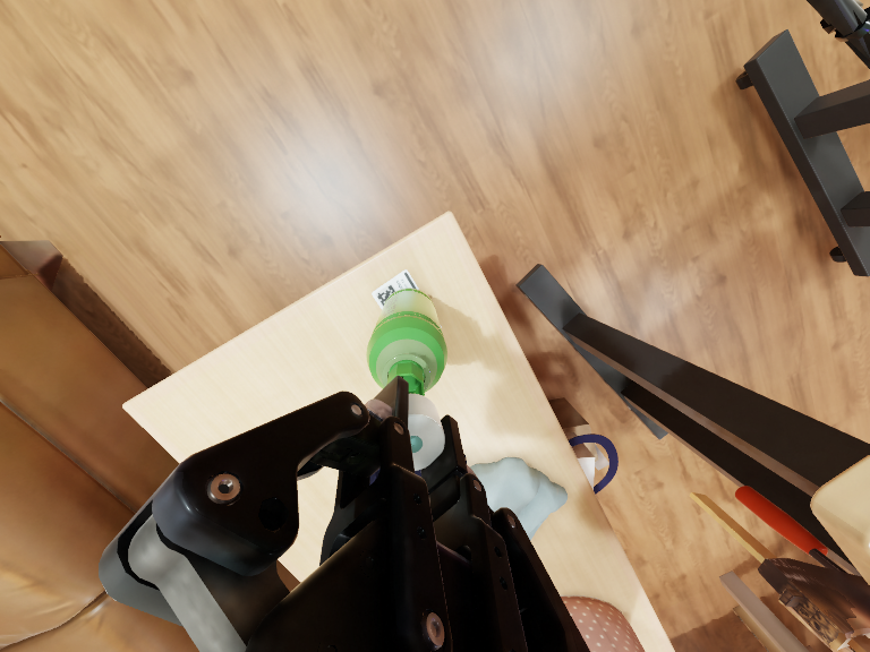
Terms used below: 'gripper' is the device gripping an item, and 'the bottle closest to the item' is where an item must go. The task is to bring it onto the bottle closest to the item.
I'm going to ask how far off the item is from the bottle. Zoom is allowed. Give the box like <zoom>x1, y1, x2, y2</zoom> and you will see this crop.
<zoom>350, 330, 470, 450</zoom>
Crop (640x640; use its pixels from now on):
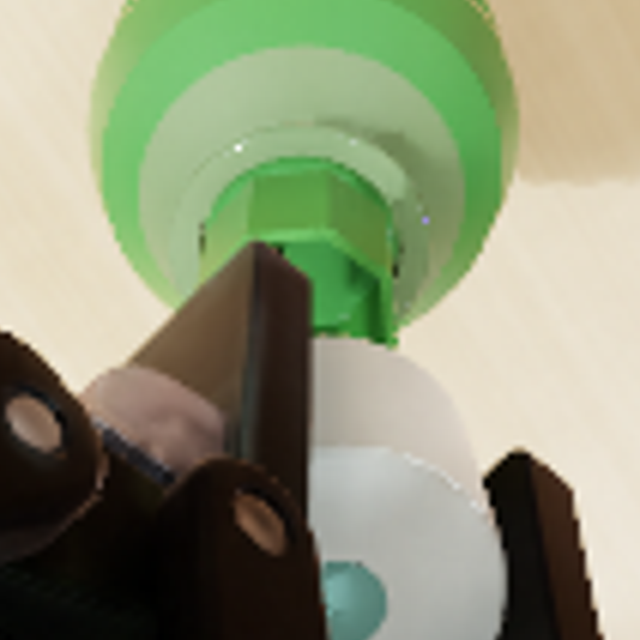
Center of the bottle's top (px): (297, 319)
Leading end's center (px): (317, 472)
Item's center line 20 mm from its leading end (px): (334, 602)
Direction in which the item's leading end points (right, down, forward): [-0.15, -0.26, 0.95]
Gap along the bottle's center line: 35.3 mm
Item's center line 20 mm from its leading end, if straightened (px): (315, 607)
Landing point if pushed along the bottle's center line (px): (320, 300)
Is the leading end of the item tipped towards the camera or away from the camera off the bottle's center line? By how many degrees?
Away, 1°
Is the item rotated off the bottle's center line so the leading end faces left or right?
Left
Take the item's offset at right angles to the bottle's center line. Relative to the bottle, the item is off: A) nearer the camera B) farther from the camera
A
